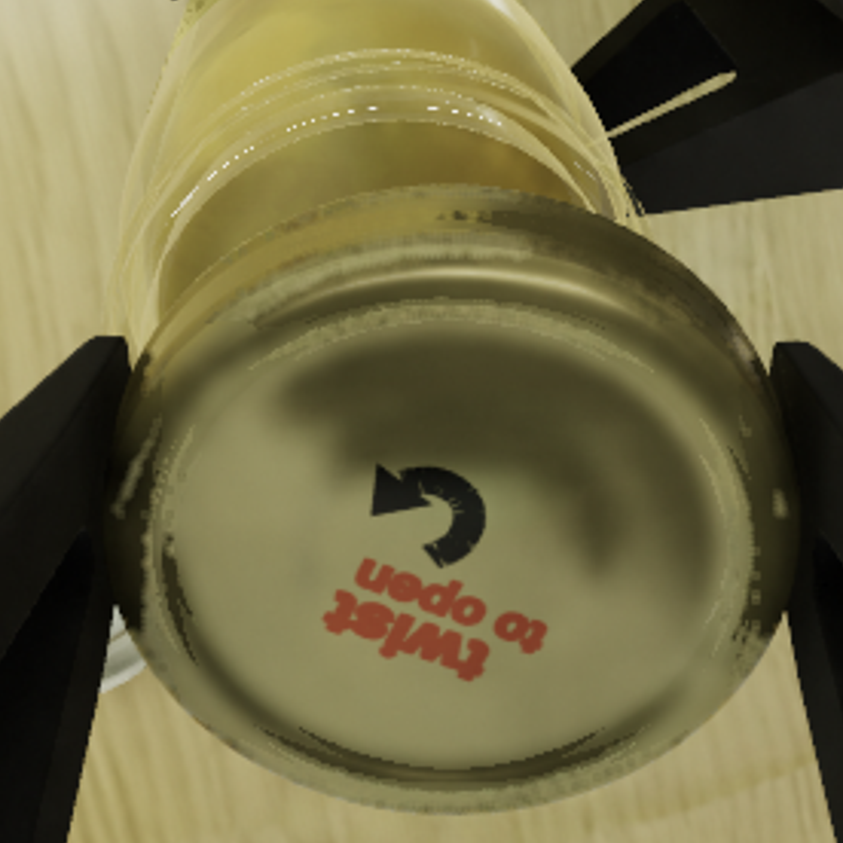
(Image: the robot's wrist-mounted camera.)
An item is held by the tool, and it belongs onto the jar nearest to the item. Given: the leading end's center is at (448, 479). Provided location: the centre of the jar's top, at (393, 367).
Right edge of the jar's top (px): (671, 315)
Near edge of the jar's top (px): (349, 97)
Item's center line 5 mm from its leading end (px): (449, 525)
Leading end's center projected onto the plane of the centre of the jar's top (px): (439, 429)
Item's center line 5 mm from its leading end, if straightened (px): (455, 519)
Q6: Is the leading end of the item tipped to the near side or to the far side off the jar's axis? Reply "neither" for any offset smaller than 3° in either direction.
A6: Near side
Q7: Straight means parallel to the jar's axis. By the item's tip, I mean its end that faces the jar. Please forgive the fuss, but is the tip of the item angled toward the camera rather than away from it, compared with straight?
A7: Yes
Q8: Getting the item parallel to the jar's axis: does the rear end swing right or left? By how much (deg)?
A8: 6.7° right
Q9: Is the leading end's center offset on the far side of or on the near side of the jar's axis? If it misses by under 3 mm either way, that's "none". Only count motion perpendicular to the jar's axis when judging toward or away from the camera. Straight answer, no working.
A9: Far side
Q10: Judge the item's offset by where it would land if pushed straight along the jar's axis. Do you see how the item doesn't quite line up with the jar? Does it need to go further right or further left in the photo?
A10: It needs to go further left.
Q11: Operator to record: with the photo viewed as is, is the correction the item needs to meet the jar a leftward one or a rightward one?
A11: Leftward
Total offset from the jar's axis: 7.5 mm
